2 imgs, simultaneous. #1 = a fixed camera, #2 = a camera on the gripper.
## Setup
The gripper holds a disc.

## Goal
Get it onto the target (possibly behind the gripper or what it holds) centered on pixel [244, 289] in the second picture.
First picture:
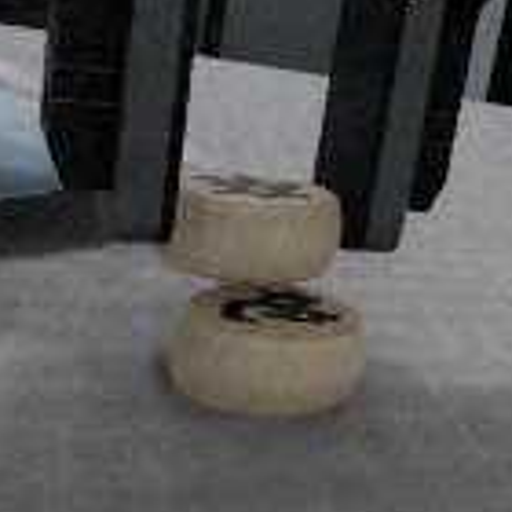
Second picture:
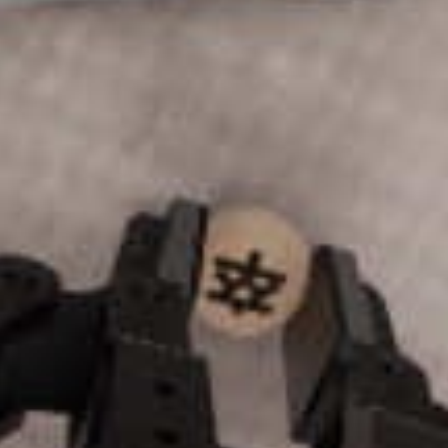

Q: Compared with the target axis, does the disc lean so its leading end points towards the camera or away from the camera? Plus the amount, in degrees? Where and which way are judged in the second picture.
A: Away, 1 degree
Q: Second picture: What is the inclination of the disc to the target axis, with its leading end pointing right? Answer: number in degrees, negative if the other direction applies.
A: 0
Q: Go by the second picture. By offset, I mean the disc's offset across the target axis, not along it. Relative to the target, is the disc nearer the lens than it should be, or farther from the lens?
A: Nearer
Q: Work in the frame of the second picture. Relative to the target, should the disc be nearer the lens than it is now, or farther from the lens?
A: Farther
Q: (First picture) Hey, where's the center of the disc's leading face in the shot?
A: (243, 260)
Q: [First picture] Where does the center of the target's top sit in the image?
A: (276, 309)
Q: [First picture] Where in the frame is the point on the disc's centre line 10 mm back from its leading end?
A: (253, 191)
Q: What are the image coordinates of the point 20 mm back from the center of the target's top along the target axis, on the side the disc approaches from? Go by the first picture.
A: (299, 166)
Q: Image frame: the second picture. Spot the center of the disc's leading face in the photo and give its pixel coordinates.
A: (245, 258)
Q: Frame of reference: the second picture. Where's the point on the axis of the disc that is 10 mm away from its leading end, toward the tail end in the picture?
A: (245, 281)
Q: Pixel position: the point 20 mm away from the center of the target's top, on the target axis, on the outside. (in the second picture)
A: (245, 340)
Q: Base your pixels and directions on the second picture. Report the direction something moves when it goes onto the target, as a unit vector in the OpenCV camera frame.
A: [0.05, -0.49, 0.87]
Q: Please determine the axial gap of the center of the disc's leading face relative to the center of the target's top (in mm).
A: 3.9 mm
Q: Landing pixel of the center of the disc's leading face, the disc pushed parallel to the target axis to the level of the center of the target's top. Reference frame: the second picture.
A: (245, 249)
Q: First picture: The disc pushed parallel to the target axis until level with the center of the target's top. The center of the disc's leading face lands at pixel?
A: (239, 286)
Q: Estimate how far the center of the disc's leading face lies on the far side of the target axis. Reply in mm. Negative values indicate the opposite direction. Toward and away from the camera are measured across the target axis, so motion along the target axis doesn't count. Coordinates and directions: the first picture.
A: 7.6
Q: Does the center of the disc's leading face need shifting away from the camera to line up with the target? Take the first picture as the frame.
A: No
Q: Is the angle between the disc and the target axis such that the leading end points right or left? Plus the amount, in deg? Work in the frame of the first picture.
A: Right, 1 degree
